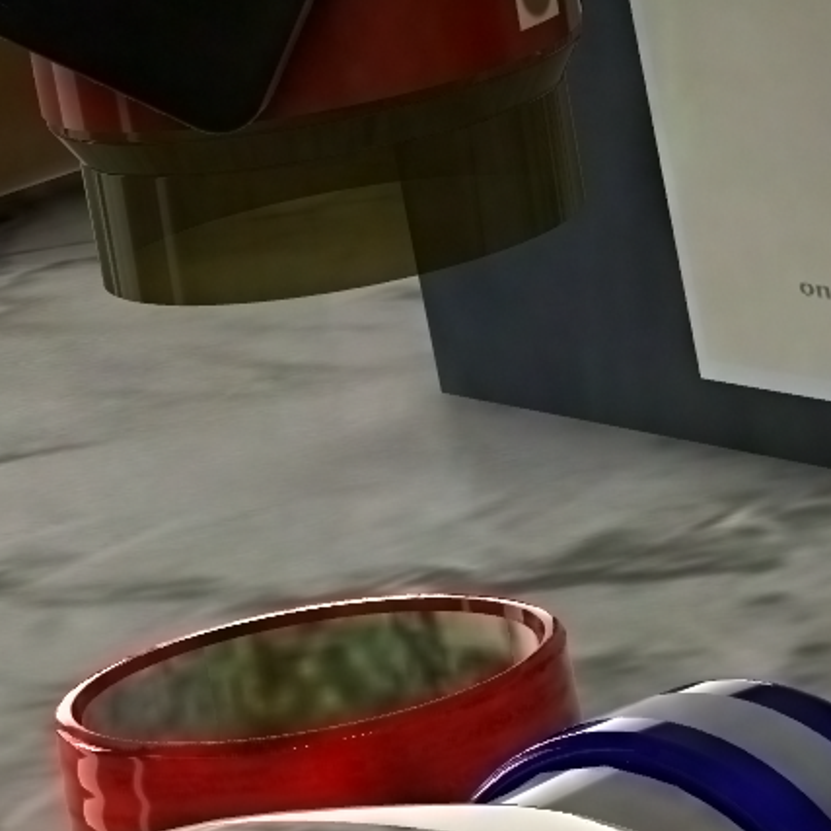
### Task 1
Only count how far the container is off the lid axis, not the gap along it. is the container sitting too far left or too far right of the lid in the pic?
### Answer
too far right

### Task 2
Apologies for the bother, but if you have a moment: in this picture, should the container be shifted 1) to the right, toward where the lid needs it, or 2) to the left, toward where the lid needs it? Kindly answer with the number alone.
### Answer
2
